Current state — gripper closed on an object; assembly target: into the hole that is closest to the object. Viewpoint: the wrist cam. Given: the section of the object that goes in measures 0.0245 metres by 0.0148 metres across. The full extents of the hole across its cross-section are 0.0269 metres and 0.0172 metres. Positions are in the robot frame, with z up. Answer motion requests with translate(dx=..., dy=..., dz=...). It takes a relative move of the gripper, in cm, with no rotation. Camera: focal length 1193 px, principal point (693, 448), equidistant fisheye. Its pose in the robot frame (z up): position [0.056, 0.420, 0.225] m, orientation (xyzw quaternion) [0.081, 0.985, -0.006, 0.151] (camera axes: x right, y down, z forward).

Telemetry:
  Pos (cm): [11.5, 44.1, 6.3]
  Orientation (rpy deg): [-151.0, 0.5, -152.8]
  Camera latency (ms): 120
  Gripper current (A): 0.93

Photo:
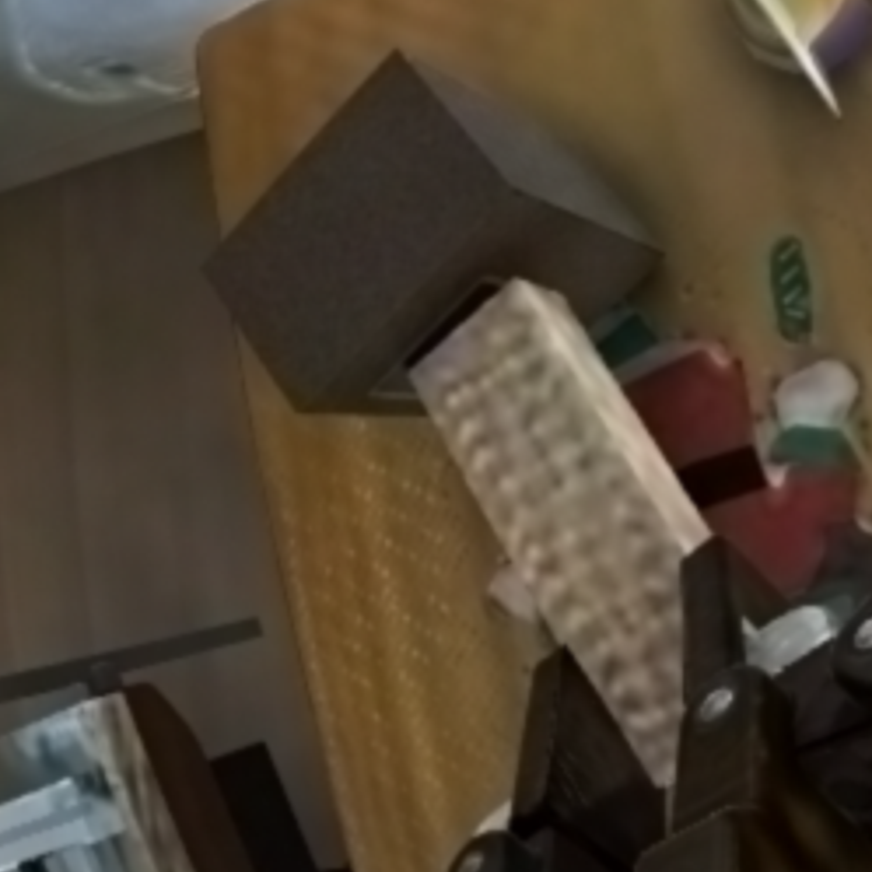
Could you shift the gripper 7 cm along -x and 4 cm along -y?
translate(dx=-7.0, dy=-4.0, dz=0.0)
